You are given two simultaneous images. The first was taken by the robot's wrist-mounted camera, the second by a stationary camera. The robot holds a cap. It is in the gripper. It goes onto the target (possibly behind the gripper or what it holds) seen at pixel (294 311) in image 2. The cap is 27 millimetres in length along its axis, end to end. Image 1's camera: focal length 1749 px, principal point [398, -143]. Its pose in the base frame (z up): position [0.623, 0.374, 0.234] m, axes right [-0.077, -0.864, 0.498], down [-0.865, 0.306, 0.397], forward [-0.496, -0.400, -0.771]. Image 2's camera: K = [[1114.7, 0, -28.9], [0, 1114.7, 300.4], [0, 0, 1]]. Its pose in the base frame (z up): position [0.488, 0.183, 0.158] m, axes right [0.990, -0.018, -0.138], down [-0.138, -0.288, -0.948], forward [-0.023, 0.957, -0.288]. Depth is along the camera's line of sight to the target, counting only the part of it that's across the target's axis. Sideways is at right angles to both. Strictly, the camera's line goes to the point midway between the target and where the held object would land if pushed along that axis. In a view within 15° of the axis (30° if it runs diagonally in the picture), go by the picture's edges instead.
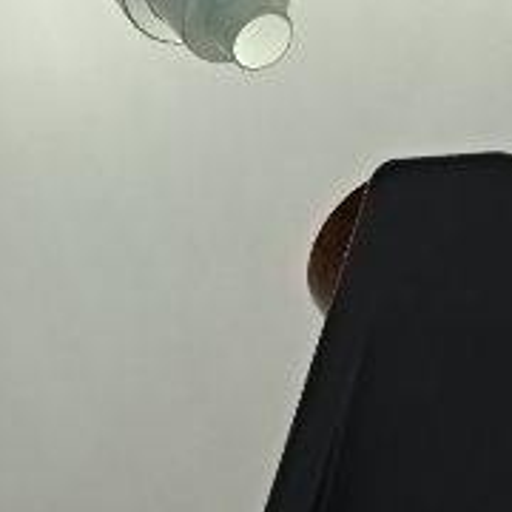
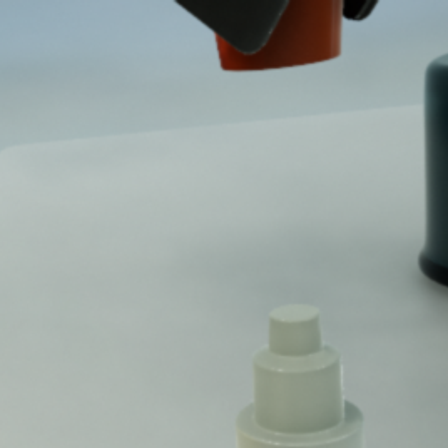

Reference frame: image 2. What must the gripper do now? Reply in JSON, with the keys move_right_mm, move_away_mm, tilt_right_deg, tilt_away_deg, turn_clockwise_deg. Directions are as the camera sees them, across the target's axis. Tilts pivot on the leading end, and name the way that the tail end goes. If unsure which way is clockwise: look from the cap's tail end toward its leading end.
{"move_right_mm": -0.1, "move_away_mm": -4.9, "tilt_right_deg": 0, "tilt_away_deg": -1, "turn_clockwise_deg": 0}
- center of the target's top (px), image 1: [262, 41]
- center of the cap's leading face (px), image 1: [388, 245]
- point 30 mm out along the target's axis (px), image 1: [424, 218]
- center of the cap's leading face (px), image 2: [280, 62]
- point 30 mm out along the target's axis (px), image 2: [281, 86]
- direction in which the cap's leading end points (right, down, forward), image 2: [0.14, 0.95, 0.27]
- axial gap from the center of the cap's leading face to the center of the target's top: 32.5 mm
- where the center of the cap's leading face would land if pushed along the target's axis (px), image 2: [294, 300]
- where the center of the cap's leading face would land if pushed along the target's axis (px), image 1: [216, 47]
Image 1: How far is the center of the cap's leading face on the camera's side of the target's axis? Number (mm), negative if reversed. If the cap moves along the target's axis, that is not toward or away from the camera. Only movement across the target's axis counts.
+3.3
